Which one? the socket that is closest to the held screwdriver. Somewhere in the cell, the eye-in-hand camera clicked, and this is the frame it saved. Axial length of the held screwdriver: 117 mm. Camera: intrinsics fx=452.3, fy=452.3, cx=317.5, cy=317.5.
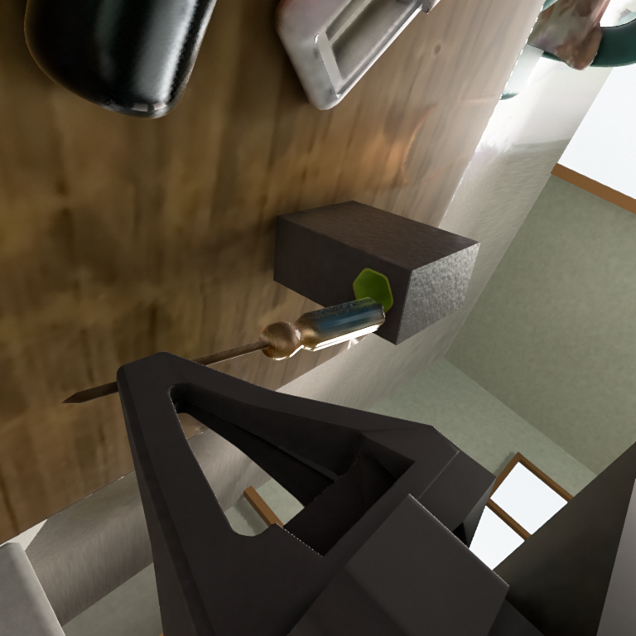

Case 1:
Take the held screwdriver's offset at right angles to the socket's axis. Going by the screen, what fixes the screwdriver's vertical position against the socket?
Bring it higher

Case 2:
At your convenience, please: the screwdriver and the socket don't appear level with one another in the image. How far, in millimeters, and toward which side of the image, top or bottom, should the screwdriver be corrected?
Toward the top, 7.7 mm

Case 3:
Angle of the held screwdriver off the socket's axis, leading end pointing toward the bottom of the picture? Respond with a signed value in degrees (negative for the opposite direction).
+6

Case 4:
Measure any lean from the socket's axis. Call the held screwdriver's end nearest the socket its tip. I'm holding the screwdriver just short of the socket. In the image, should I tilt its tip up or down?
Up
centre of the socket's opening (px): [372, 293]
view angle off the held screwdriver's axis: 41°
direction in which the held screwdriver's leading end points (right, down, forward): [0.72, -0.19, 0.67]
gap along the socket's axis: 2.0 mm
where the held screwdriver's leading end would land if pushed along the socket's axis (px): [379, 311]
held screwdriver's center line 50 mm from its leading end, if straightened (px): [285, 356]
